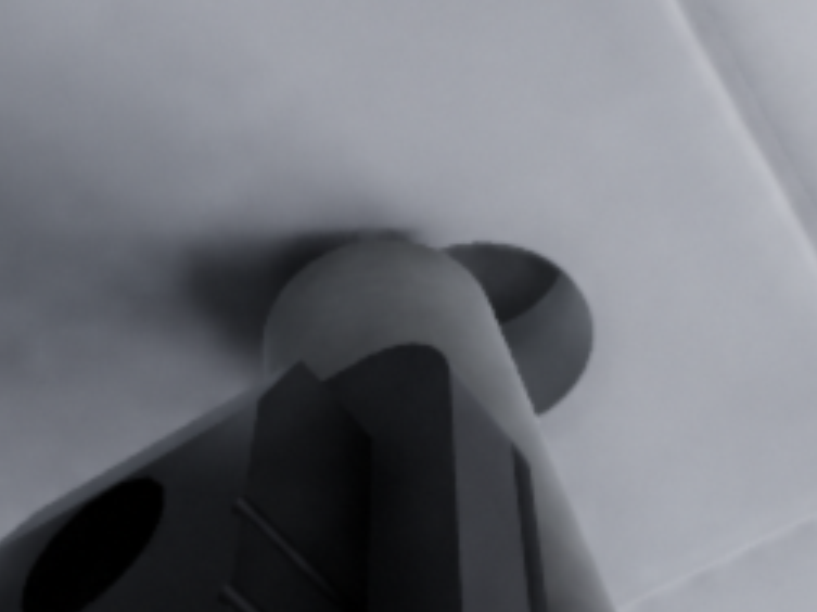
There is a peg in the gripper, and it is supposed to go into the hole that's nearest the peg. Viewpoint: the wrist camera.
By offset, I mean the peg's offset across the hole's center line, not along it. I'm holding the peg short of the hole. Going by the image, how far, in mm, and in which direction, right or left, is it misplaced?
7 mm, left

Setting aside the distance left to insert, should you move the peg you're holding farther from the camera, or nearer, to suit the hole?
Farther

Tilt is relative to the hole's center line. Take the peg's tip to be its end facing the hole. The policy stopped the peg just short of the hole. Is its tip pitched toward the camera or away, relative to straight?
Its tip is pitched away from the camera.

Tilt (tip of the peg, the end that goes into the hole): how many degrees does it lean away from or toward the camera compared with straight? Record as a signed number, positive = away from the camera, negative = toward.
5°

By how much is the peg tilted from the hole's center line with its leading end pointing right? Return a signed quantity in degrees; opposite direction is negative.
-7

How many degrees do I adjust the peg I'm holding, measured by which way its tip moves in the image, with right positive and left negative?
7°
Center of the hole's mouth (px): (476, 343)
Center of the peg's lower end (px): (380, 341)
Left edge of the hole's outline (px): (359, 351)
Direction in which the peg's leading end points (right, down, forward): [-0.22, -0.52, 0.83]
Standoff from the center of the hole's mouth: 2 mm
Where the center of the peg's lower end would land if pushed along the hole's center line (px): (379, 323)
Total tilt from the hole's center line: 9°
